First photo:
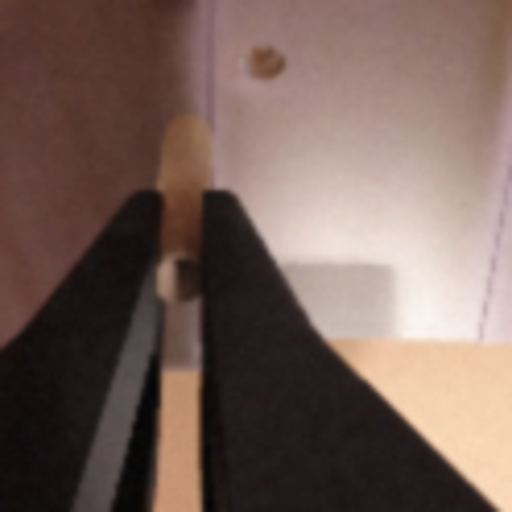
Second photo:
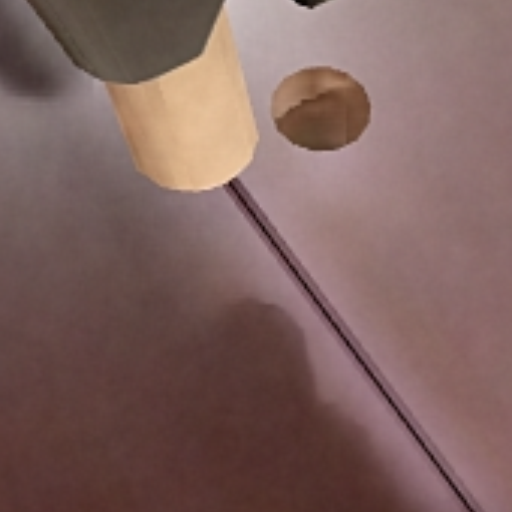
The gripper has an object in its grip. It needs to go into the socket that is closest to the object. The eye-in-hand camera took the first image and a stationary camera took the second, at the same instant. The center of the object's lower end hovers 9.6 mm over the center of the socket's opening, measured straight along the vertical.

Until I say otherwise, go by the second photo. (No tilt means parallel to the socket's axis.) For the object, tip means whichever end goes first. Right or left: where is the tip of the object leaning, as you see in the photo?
right

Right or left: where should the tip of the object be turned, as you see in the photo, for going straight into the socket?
left

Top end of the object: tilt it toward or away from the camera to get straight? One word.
toward

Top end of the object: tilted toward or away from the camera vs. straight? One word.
away

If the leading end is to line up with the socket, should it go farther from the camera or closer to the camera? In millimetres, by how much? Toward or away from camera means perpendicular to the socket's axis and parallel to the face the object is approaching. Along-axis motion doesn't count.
farther, 7 mm

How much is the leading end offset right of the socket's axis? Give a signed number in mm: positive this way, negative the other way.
-6

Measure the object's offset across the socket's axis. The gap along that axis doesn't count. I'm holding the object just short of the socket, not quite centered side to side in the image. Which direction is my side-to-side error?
Leftward.
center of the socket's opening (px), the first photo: (262, 63)
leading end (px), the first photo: (188, 133)
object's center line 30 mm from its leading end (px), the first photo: (179, 280)
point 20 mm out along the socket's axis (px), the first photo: (264, 176)
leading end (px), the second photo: (198, 152)
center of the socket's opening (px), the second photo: (321, 108)
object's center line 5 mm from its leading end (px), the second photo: (176, 84)
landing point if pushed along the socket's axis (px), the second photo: (211, 227)
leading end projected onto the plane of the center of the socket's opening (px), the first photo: (192, 82)
